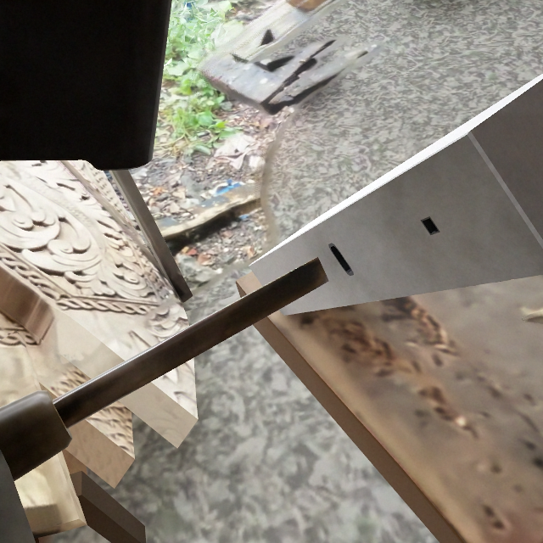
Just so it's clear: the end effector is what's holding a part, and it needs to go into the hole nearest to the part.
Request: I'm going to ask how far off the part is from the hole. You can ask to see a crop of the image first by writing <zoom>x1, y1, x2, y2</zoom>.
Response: <zoom>240, 210, 370, 340</zoom>
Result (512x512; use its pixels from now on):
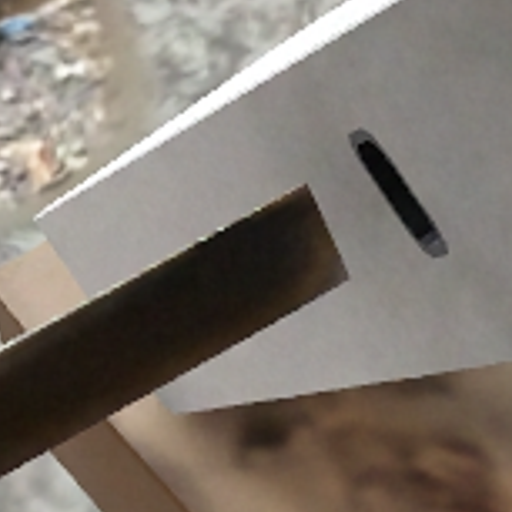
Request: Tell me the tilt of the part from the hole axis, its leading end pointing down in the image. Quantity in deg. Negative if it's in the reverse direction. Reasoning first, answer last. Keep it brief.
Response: Leading end at [327, 231]
20 mm back along its center line: [128, 341]
If it were straight, that would be at [138, 369]
The difference has a component of 28.8 px up in the image
At about 12.5 px/mm, that's 28.8 / 12.5 = 2.3 mm
Its back end leans asin(2.3 / 20) = 7° that way, so its leading end points down in the image
Final answer: 7
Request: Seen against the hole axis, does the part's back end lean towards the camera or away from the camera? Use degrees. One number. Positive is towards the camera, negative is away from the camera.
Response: 6
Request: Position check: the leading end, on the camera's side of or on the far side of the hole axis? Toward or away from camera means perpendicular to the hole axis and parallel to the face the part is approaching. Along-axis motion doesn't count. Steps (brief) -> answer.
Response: Leading end at [327, 231], hole at [397, 193]
Gap along the axis ≈ 7.5 mm
Pushed straight in, it lands at [395, 181]
Its miss has a component of 5.5 px towards the camera
Scale that way ≈ 4.47 px/mm
Offset = 5.5 / 4.47 = 1.2 mm
Final answer: camera's side
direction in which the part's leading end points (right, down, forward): [0.83, -0.44, 0.35]
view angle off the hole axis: 68 deg
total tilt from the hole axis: 9 deg
